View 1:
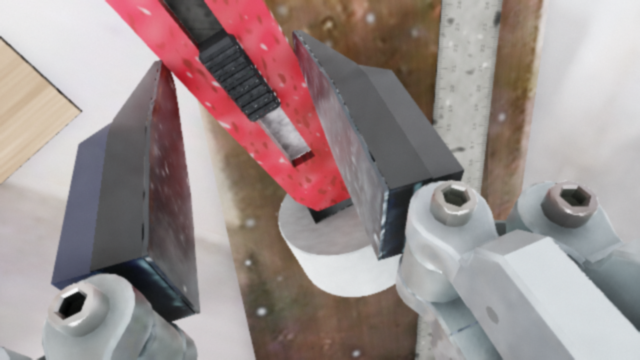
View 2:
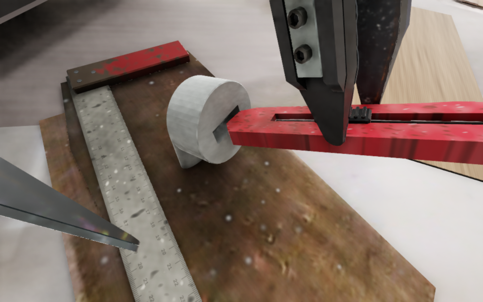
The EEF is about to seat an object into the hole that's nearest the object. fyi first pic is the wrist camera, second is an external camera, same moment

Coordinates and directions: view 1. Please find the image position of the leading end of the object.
[339, 192]
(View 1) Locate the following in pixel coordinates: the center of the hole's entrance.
[342, 198]
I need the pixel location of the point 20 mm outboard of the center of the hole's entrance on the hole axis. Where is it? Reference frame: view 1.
[326, 161]
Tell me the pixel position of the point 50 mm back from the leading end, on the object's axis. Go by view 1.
[274, 102]
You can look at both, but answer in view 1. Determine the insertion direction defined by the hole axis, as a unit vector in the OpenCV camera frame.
[0.33, 0.71, 0.62]
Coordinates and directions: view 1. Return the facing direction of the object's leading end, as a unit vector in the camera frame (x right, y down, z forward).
[0.42, 0.55, 0.73]
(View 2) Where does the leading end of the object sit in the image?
[232, 125]
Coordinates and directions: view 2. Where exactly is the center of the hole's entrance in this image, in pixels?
[228, 124]
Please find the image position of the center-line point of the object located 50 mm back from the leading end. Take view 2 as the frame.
[311, 128]
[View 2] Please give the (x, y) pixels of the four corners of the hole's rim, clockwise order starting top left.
[237, 104], [241, 117], [218, 144], [212, 132]
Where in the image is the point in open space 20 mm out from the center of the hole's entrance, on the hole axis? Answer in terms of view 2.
[253, 132]
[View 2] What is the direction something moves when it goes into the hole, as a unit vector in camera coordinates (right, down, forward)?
[-0.81, -0.30, 0.51]
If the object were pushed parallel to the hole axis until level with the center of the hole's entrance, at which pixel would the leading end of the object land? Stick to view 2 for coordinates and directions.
[228, 124]
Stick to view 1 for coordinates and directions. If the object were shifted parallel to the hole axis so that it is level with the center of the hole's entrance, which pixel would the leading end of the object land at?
[342, 198]
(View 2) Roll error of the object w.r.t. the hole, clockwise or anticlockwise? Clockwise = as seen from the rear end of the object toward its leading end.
Clockwise
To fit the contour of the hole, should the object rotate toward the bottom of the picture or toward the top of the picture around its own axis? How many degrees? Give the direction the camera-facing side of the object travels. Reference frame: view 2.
Down, 8 deg
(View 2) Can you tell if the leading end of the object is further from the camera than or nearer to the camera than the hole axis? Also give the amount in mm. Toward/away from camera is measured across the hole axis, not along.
Nearer, 0.1 mm
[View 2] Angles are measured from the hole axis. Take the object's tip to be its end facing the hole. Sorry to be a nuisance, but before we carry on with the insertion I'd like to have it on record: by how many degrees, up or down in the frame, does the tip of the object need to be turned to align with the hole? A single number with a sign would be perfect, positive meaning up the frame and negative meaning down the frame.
+12°
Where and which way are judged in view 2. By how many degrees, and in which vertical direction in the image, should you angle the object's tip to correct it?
12° up
